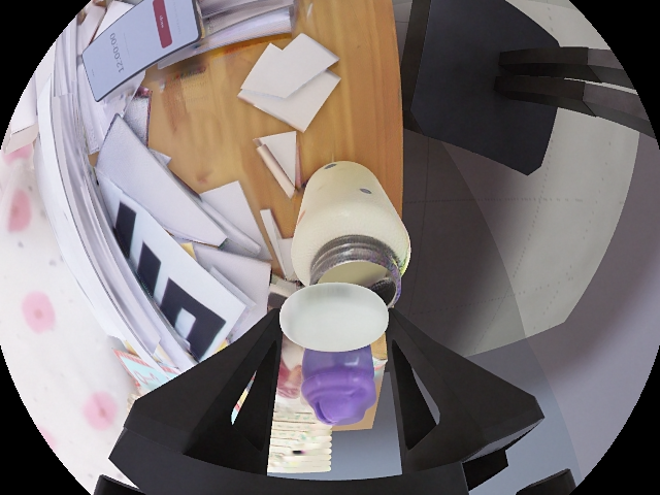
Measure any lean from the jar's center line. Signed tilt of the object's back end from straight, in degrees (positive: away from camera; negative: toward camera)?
+10.1°
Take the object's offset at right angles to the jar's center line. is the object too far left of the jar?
yes
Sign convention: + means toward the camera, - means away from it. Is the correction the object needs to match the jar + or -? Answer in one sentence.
The correction is -.
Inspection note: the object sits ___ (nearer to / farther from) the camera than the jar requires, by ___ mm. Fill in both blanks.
Nearer to, 1.3 mm
